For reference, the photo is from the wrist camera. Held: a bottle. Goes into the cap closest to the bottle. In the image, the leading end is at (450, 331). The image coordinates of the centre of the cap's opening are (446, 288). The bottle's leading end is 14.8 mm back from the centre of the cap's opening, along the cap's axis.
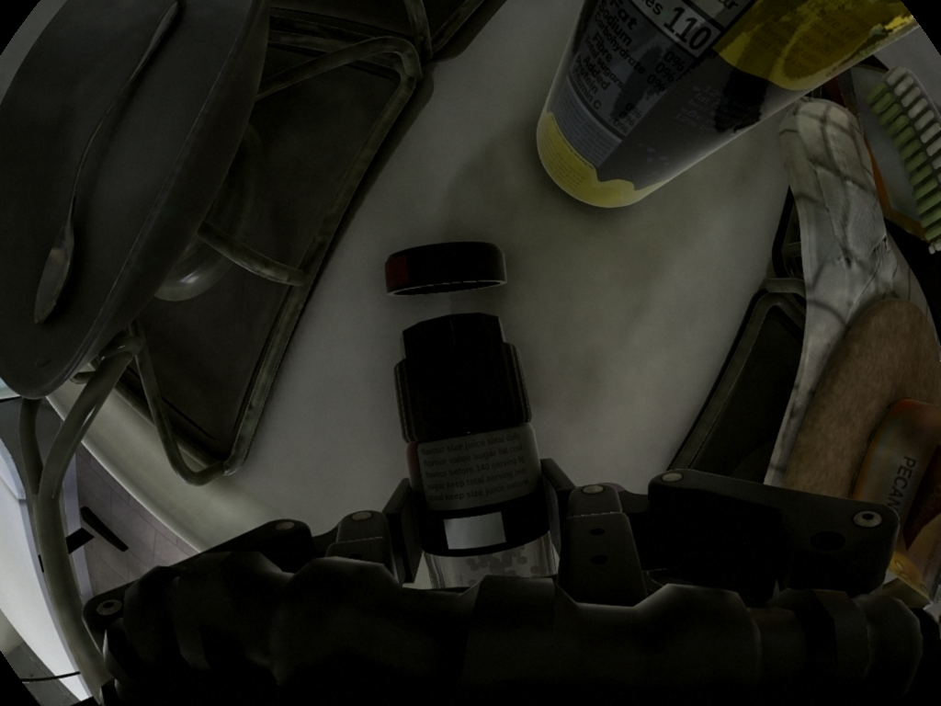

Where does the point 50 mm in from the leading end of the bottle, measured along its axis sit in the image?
(476, 478)

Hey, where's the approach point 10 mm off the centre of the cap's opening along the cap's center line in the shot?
(449, 317)

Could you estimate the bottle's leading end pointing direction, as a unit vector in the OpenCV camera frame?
[-0.17, -0.96, 0.22]

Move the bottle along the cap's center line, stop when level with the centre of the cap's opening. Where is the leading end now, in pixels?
(446, 288)

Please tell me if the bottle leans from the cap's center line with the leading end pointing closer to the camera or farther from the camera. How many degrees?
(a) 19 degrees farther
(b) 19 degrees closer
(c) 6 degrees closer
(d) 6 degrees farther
a

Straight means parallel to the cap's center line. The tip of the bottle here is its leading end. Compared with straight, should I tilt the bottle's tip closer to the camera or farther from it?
Closer to the camera.

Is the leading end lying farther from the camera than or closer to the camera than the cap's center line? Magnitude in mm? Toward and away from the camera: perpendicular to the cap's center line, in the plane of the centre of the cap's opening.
Unclear from this view: somewhere between 14.0 mm closer and 6.0 mm farther. A closer look or another angle would help.

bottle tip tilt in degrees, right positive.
-3

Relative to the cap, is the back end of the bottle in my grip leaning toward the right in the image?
Yes
